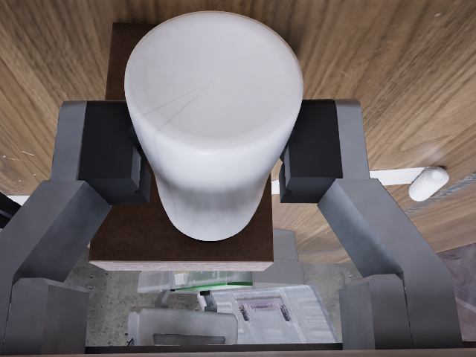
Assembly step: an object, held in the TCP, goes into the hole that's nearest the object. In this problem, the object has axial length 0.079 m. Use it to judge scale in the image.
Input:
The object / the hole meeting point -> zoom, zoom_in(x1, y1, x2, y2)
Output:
zoom_in(90, 20, 380, 310)
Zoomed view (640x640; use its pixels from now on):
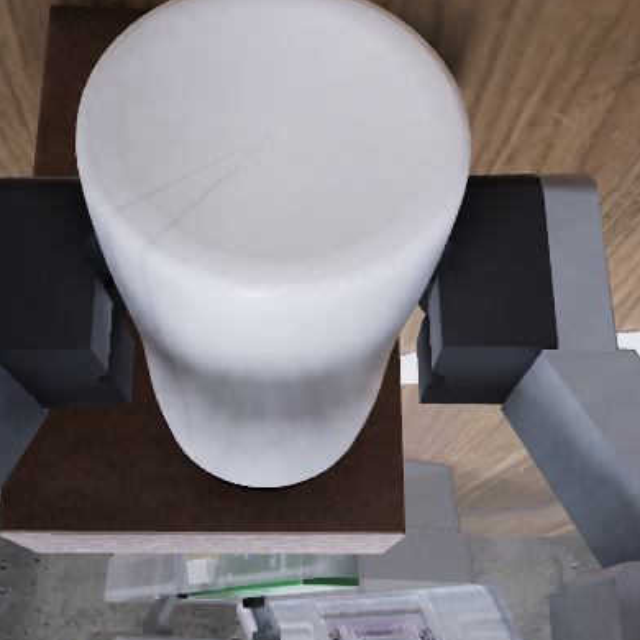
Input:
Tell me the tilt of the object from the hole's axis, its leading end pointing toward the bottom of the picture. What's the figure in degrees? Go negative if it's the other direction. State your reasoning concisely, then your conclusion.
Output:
Leading end at (266, 398)
50 mm back along its center line: (270, 272)
If it were straight, that would be at (270, 278)
The difference has a component of 5.7 px toward the top of the picture
At about 8.72 px/mm, that's 5.7 / 8.72 = 0.7 mm
Its tail end leans asin(0.7 / 50) = 1° that way, so its leading end points toward the bottom of the picture
So: 1
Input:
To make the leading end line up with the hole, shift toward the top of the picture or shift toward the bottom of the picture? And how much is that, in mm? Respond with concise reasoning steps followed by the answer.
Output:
Leading end at (266, 398), hole at (265, 405)
Gap along the axis ≈ 17.7 mm
Pushed straight in, it lands at (264, 424)
Its miss has a component of 18.9 px toward the bottom of the picture
Scale that way ≈ 5.56 px/mm
Offset = 18.9 / 5.56 = 3.4 mm
So: Up, 3.4 mm
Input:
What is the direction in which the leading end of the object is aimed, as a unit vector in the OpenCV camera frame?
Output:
[-0.07, 0.32, 0.95]
